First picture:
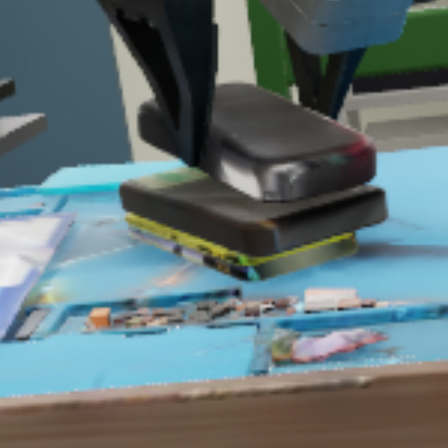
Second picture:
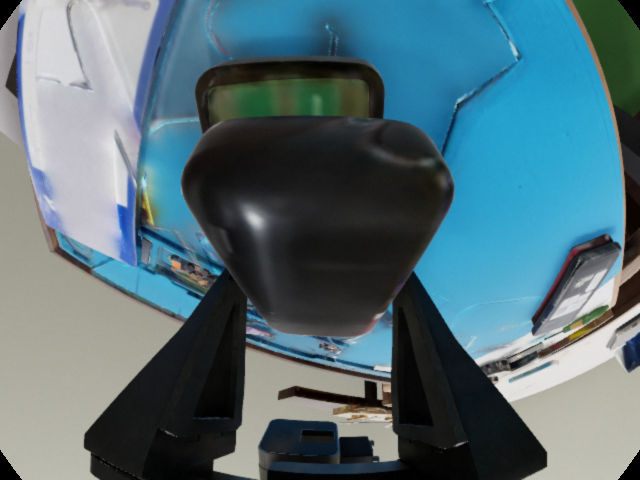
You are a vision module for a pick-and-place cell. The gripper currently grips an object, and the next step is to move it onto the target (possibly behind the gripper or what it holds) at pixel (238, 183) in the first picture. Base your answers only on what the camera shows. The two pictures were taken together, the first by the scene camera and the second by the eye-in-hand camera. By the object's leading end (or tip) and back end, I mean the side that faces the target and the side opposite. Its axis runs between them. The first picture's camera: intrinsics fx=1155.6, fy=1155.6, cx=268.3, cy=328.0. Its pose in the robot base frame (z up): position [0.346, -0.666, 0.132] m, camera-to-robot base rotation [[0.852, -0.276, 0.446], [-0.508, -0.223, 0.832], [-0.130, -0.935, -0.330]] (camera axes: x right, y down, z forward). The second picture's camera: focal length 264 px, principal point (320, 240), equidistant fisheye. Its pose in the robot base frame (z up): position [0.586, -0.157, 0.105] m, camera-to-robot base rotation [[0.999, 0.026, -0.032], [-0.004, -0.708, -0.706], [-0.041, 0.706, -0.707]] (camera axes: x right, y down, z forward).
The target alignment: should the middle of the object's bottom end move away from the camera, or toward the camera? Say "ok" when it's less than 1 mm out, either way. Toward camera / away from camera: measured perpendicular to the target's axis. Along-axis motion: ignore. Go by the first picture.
toward
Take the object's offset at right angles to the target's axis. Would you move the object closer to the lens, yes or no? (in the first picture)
Yes
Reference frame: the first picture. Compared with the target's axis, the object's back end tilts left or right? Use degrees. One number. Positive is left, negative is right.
-5
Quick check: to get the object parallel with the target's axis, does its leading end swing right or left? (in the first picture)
right
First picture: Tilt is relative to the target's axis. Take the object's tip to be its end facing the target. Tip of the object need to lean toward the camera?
Yes
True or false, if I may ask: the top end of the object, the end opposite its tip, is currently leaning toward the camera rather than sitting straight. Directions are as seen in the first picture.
True
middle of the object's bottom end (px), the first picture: (250, 155)
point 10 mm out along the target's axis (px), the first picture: (235, 161)
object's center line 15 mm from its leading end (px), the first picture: (248, 121)
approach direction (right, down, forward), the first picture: [0.13, 0.94, 0.33]
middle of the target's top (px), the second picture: (297, 237)
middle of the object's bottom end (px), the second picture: (314, 258)
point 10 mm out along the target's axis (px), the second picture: (295, 256)
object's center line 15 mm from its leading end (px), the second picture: (312, 294)
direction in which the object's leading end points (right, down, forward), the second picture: [0.03, -0.82, 0.58]
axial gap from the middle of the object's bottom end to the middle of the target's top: 1.1 cm
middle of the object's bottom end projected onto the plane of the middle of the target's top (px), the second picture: (315, 238)
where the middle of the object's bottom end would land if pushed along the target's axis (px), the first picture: (253, 180)
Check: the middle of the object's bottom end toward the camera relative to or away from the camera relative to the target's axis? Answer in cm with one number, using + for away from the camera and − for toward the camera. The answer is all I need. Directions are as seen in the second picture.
-0.1
